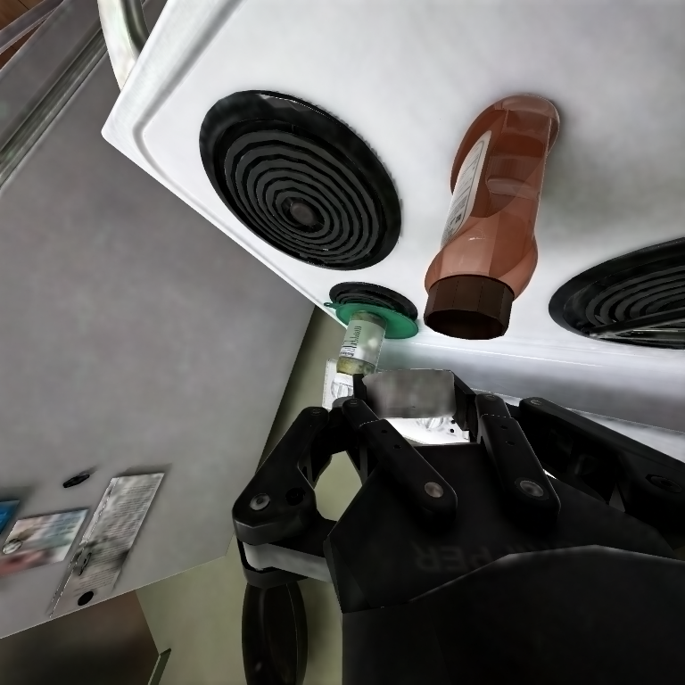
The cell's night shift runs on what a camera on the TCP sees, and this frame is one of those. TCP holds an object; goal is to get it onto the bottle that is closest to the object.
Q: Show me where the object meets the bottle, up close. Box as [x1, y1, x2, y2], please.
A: [350, 240, 600, 490]
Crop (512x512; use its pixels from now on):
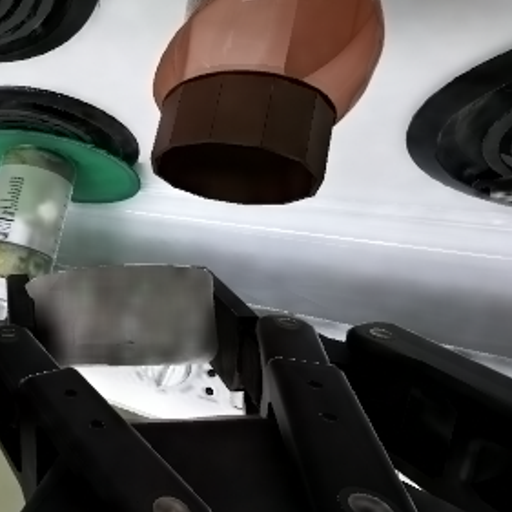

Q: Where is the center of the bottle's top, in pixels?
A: (229, 176)

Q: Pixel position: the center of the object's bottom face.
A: (114, 282)

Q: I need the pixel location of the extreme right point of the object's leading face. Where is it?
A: (211, 275)

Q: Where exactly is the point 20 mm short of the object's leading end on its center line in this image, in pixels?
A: (121, 350)

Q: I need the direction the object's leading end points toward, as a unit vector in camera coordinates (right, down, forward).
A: [-0.02, -0.95, 0.31]

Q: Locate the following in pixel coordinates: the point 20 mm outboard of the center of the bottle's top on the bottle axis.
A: (216, 238)

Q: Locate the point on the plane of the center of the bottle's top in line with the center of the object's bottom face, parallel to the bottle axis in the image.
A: (146, 160)

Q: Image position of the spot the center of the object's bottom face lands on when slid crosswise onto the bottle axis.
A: (201, 306)

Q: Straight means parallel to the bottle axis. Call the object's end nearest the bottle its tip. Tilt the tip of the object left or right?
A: Right

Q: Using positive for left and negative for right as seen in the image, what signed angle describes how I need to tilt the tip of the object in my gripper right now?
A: -19°

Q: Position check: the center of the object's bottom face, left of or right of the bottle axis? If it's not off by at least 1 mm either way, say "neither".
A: Left
